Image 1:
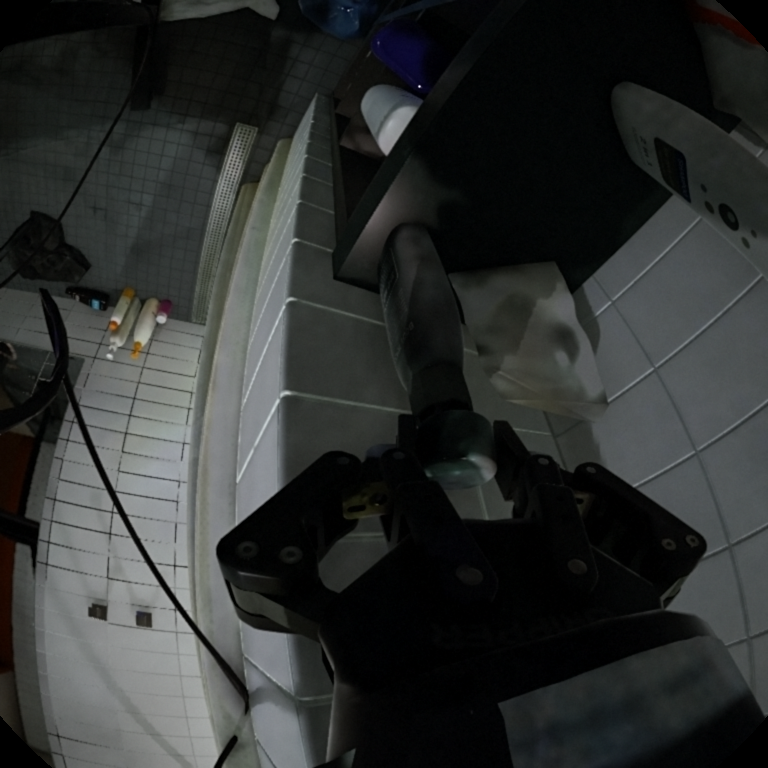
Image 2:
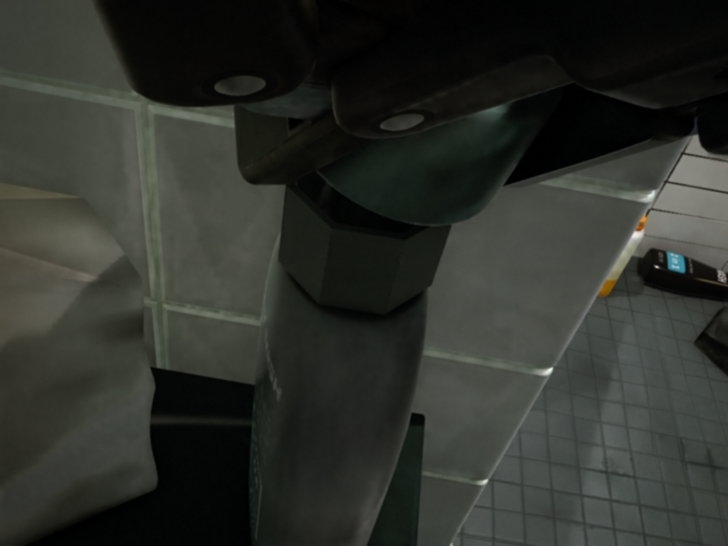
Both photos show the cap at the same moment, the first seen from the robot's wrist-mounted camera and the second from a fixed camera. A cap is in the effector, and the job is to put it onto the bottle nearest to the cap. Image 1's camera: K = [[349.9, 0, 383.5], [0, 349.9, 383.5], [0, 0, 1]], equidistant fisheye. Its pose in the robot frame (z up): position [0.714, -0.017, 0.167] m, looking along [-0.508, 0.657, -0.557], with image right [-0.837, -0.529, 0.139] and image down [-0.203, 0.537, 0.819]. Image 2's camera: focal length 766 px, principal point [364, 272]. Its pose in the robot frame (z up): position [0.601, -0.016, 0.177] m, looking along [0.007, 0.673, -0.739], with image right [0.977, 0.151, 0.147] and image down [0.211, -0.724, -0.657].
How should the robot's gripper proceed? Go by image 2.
Swing the cap's rear end 12° to the left and 2° nearer to the camera, pivoting on its leading end. Move the cap 2 mm to the left and 5 mm further from the camera. Then slide it straight on.
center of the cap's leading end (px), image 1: [454, 430]
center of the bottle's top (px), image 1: [444, 415]
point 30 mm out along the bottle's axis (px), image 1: [459, 472]
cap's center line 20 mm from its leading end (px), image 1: [456, 469]
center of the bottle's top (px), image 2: [372, 175]
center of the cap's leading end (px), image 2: [391, 146]
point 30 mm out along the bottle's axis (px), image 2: [405, 20]
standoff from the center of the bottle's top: 11 mm
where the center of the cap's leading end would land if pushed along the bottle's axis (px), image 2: [380, 197]
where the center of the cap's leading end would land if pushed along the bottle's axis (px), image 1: [448, 409]
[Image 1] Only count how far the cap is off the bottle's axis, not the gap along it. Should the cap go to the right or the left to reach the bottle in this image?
The left
